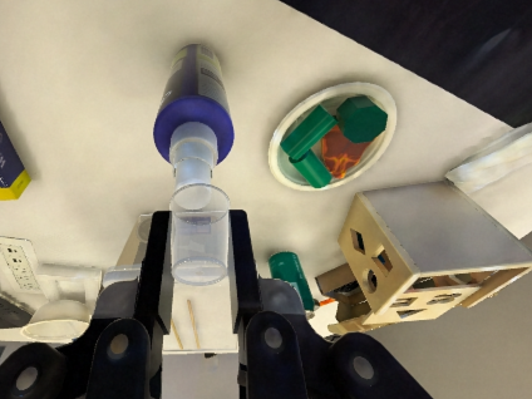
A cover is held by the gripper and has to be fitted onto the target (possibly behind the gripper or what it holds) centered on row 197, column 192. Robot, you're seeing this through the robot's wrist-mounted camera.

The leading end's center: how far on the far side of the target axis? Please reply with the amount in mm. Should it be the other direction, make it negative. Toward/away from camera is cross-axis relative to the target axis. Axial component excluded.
-2.8
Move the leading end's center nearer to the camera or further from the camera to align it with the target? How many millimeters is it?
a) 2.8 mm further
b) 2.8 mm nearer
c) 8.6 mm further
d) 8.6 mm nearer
a
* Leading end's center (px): (200, 205)
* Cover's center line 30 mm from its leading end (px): (199, 269)
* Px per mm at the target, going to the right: 2.2
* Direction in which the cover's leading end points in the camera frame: [-0.02, -0.70, 0.71]
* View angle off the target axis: 44 degrees
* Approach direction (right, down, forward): [-0.03, -0.70, 0.72]
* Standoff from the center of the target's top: 7.5 mm
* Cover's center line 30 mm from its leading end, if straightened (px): (200, 269)
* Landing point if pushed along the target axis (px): (200, 193)
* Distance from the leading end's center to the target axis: 4.4 mm
